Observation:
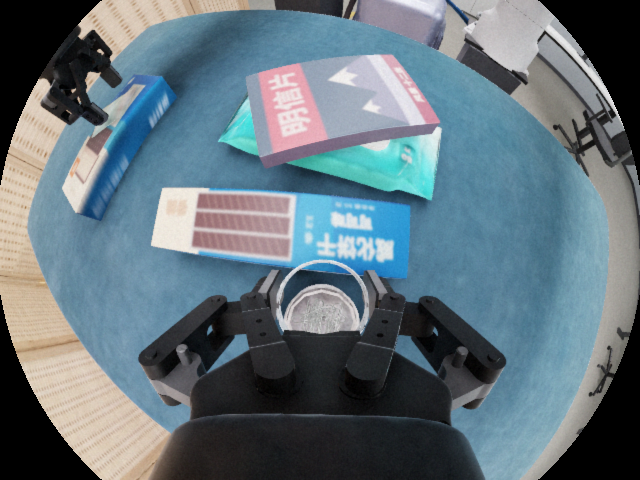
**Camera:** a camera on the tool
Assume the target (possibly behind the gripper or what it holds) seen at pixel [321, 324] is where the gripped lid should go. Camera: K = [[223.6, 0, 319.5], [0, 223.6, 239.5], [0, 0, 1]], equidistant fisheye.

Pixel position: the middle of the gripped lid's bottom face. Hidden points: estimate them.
(322, 304)
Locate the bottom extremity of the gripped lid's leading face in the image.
(322, 345)
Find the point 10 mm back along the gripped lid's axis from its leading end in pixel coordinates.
(322, 306)
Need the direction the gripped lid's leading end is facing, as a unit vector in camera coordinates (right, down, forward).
[0.01, 0.19, 0.98]
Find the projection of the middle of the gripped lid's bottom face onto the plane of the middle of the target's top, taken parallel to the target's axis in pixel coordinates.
(322, 303)
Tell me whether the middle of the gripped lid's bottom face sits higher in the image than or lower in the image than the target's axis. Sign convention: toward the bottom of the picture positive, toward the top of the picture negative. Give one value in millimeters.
-16
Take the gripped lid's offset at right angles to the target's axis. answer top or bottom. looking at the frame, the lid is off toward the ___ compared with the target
top
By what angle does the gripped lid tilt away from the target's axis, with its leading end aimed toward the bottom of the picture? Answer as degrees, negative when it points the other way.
2
